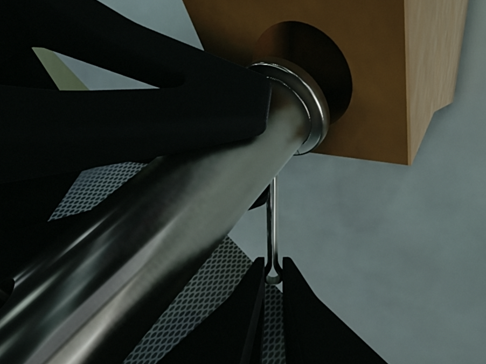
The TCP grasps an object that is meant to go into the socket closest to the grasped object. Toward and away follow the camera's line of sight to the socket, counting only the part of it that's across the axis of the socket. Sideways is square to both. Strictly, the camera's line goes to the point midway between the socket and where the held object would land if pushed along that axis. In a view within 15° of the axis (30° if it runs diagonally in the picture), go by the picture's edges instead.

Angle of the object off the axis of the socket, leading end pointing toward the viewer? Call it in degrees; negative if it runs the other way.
0

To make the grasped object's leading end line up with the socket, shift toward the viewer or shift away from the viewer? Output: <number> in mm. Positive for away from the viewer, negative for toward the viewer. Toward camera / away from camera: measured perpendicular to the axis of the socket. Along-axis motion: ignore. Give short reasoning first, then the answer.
Leading end at (283, 106), socket at (298, 81)
Gap along the axis ≈ 8.4 mm
Pushed straight in, it lands at (299, 90)
Its miss has a component of 4.9 px away from the viewer
Scale that way ≈ 3.03 px/mm
Offset = 4.9 / 3.03 = 1.6 mm
Final answer: -1.6

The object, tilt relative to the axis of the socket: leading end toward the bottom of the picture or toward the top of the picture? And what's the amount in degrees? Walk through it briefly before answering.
Leading end at (283, 106)
50 mm back along its center line: (108, 280)
If it were straight, that would be at (108, 280)
The difference has a component of 0.8 px toward the top of the picture
At about 6.83 px/mm, that's 0.8 / 6.83 = 0.1 mm
Its tail end leans asin(0.1 / 50) = 0° that way
Final answer: 0 deg

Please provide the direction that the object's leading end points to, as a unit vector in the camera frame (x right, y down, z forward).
[0.54, -0.64, 0.55]

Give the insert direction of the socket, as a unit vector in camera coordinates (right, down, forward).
[0.54, -0.64, 0.55]

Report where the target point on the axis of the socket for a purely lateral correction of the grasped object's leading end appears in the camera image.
(281, 97)
